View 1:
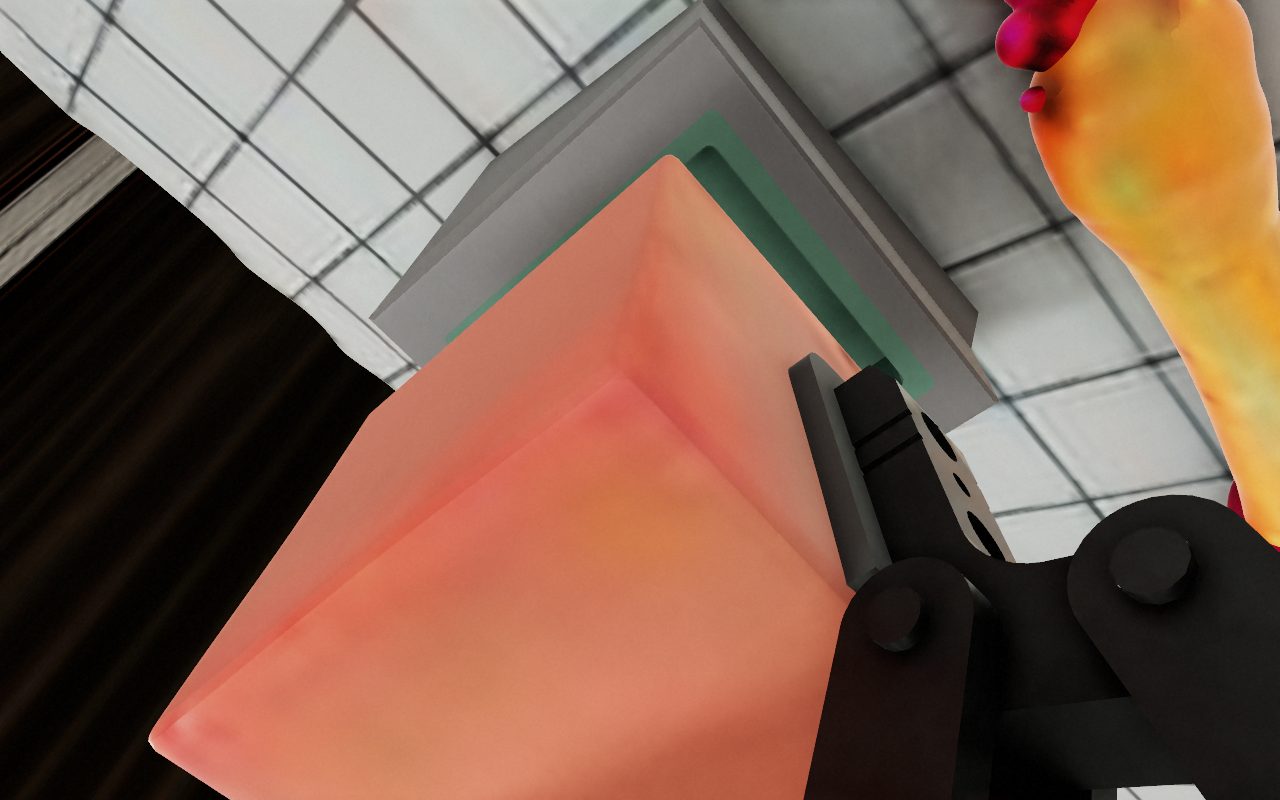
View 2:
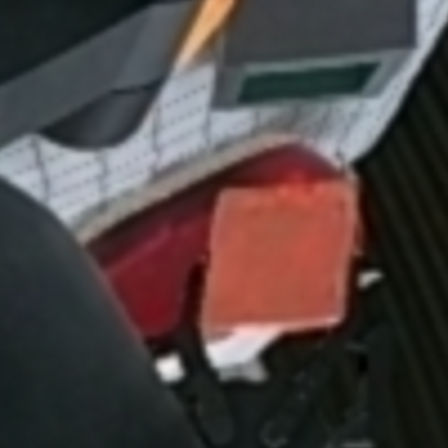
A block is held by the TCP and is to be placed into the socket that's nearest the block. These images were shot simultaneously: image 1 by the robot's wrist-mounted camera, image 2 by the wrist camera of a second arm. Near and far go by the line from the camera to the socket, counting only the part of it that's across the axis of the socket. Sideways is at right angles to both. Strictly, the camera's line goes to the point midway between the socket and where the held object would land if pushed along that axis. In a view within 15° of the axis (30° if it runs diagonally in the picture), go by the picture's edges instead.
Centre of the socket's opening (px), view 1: (688, 362)
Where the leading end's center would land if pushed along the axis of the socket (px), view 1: (667, 309)
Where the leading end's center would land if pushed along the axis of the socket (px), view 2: (294, 90)
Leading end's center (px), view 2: (284, 194)
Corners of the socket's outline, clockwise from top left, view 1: (471, 342), (710, 141), (908, 383), (670, 536)
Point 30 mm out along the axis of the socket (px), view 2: (302, 141)
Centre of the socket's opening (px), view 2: (307, 84)
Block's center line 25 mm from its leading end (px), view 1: (640, 531)
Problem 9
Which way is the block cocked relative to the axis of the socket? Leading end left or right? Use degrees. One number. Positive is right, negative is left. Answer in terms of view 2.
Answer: 0
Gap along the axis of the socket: 54.6 mm
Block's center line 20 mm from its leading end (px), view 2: (280, 232)
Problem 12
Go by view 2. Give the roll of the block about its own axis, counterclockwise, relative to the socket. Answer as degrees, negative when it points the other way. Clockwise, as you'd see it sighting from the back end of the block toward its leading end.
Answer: 1
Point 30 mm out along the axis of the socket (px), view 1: (683, 431)
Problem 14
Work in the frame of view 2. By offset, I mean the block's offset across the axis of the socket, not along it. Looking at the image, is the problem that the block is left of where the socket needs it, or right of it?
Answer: It's left of it.
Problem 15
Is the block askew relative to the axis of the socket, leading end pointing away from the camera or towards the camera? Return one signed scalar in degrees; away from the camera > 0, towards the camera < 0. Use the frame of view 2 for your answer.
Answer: 0
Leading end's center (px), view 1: (651, 439)
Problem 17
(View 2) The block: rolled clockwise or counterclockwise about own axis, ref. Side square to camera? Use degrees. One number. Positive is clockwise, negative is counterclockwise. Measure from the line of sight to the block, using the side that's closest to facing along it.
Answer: 5
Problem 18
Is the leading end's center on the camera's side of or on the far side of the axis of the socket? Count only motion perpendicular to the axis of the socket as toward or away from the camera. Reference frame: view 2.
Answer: Far side
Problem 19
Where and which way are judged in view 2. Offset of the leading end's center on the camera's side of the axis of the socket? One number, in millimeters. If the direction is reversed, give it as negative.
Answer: -12.3
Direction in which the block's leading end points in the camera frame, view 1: [0.08, -0.49, 0.87]
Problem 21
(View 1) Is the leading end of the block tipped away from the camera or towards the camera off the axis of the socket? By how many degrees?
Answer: 0°
